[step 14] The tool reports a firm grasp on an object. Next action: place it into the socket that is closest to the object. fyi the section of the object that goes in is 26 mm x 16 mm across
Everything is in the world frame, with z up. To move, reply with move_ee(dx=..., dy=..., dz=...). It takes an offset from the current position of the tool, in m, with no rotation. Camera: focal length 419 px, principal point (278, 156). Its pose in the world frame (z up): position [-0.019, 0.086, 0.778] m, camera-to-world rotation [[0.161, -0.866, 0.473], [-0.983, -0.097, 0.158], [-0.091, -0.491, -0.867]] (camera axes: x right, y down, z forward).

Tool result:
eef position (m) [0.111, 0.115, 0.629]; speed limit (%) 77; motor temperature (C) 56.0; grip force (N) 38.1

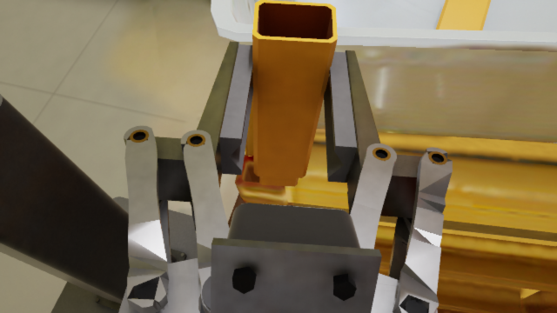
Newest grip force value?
38.1 N
